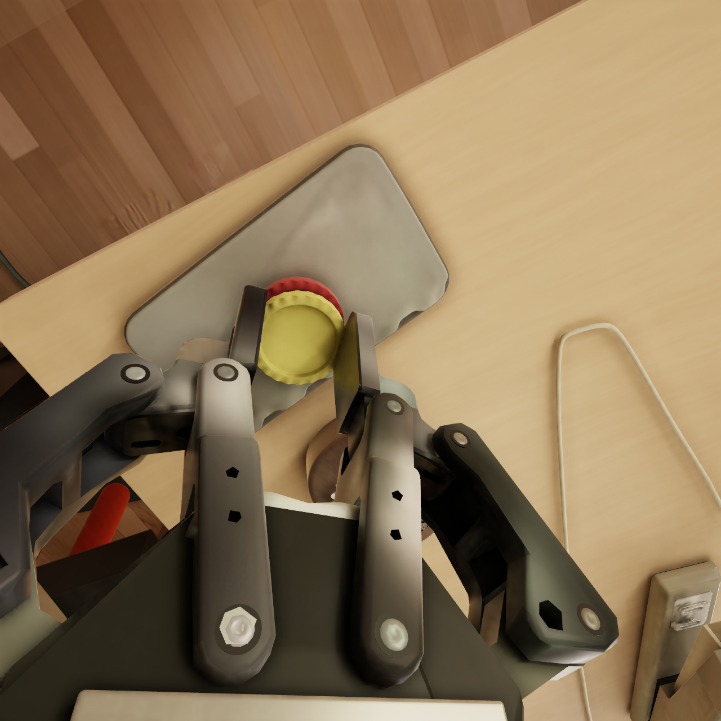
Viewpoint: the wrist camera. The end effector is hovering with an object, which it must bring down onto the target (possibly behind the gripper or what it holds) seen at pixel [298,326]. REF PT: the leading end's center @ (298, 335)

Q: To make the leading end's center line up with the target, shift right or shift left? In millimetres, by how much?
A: Right, 0.3 mm

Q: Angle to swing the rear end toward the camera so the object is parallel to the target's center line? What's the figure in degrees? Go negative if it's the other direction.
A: 2

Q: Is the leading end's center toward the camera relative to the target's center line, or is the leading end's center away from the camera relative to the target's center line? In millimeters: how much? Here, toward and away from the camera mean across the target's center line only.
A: Away, 2.4 mm

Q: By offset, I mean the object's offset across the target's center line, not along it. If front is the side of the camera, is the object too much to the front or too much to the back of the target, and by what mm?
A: Too much to the back, 2.4 mm.

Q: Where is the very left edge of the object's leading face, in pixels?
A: (250, 340)

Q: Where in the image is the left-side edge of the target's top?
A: (249, 331)

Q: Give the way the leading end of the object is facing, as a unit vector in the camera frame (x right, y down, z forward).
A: [-0.17, -0.42, 0.89]

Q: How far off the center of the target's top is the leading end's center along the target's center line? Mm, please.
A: 1.7 mm

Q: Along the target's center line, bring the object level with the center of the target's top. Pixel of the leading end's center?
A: (297, 333)
